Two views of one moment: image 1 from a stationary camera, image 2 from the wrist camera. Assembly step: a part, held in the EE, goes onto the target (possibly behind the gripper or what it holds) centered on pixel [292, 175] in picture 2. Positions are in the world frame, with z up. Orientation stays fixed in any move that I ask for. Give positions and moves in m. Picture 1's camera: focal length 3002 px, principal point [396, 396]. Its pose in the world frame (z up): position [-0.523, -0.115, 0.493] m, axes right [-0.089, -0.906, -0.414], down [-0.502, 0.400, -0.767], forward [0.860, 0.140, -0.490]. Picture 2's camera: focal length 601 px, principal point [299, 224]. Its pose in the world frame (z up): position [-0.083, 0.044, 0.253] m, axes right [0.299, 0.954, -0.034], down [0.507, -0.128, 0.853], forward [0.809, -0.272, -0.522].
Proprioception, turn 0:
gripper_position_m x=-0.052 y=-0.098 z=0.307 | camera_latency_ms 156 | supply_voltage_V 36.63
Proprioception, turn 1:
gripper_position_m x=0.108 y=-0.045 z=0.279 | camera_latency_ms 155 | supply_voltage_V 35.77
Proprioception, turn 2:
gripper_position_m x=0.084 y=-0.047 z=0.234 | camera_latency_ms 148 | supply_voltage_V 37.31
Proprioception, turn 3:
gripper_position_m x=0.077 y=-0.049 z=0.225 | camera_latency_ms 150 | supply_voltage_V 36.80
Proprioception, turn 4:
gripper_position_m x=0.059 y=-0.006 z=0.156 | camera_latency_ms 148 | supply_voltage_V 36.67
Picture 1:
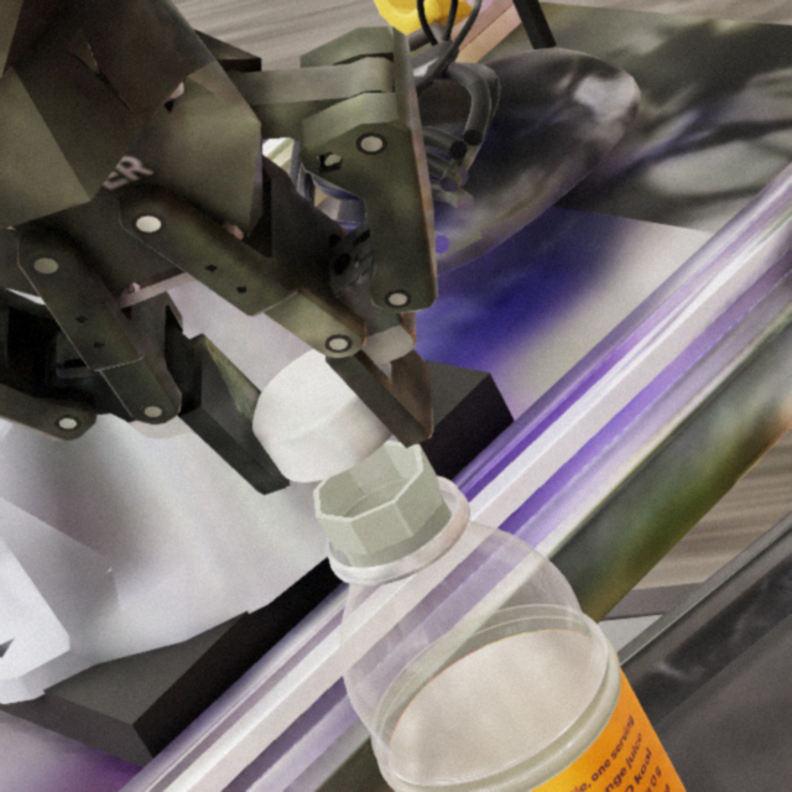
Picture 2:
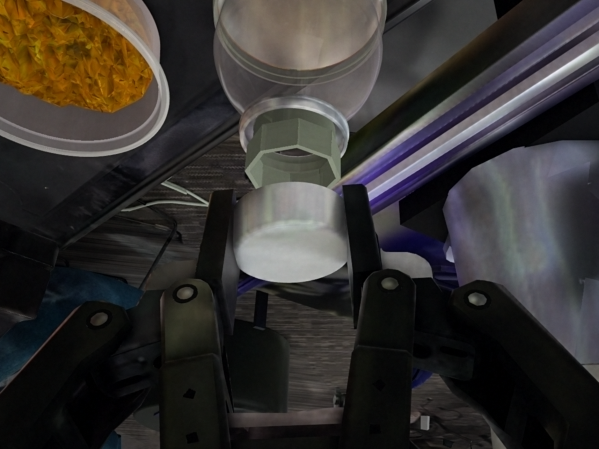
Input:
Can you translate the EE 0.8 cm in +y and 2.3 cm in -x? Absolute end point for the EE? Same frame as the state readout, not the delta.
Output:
x=0.036 y=0.002 z=0.156
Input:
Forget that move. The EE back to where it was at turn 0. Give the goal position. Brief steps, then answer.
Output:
Now at x=0.059 y=-0.006 z=0.156
Move by x=-0.111 y=-0.092 z=0.151
x: 0.059 - 0.111 = -0.052
y: -0.006 - 0.092 = -0.098
z: 0.156 + 0.151 = 0.307
So: x=-0.052 y=-0.098 z=0.307
